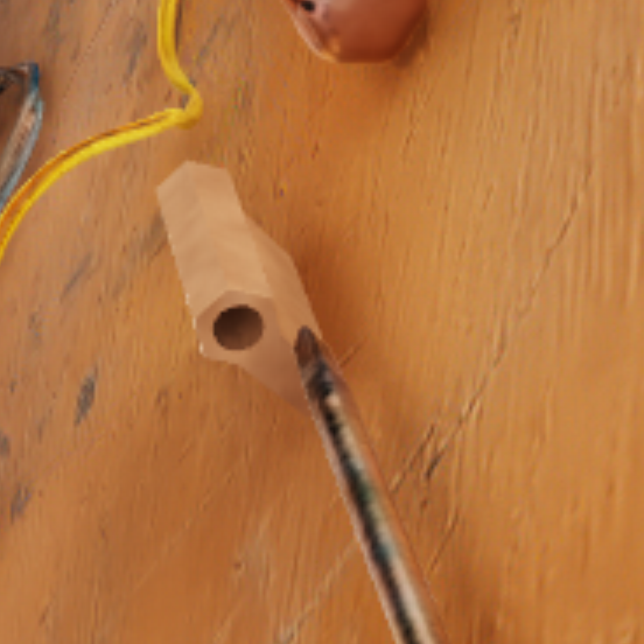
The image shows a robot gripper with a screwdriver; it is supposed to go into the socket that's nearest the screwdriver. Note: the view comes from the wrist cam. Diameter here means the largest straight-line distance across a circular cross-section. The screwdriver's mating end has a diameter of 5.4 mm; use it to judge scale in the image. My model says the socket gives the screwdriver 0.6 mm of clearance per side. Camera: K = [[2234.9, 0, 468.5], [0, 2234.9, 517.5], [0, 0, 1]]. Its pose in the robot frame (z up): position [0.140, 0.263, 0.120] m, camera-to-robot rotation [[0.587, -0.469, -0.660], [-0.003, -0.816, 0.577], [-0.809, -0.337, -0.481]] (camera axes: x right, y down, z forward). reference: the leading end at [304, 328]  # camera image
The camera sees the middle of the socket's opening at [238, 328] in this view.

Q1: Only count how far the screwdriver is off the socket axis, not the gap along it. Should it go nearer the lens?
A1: Yes
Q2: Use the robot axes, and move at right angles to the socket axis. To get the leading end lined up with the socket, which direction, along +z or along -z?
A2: +z
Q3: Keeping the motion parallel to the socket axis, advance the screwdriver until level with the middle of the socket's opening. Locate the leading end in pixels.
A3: [303, 326]
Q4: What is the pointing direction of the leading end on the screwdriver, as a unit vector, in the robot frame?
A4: [-0.40, 0.92, 0.02]
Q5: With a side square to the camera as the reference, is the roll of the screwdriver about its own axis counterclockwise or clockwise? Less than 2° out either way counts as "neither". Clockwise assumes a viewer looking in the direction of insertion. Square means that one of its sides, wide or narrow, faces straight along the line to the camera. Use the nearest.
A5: counterclockwise
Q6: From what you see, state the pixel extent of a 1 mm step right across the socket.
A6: 8.0
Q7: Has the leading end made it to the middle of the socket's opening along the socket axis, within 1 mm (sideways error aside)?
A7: yes
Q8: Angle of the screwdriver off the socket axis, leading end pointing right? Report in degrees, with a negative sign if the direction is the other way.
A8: -0.4
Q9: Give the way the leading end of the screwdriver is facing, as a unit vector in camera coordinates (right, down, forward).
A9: [-0.25, -0.57, 0.78]
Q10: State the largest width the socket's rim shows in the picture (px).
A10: 52 px
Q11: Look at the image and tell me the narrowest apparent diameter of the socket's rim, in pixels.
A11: 45 px
